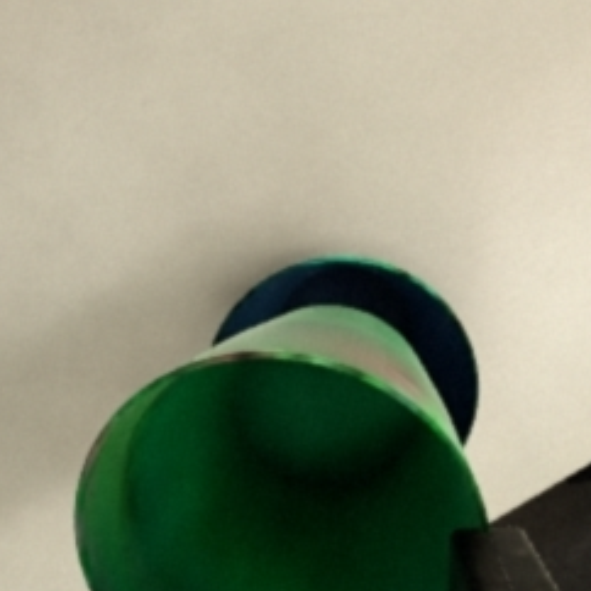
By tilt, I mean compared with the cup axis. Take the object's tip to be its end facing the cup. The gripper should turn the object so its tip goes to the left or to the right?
So the tip goes to the left.

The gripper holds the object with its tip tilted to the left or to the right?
The tip is tilted to the right.

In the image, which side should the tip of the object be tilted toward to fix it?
Left

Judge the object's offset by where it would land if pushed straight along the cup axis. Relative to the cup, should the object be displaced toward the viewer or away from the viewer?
Away from the viewer

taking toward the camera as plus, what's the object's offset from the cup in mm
+4.8 mm

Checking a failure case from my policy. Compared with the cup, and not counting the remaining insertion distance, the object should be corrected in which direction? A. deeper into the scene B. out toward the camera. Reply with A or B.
A

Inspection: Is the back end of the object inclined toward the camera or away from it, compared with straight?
The back end is inclined 4° away from the camera.

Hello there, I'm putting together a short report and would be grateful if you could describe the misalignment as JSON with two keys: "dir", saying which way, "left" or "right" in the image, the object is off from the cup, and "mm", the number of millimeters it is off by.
{"dir": "left", "mm": 2.8}

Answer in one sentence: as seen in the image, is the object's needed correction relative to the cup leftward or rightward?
Its needed correction is rightward.

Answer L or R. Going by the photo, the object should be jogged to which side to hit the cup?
R
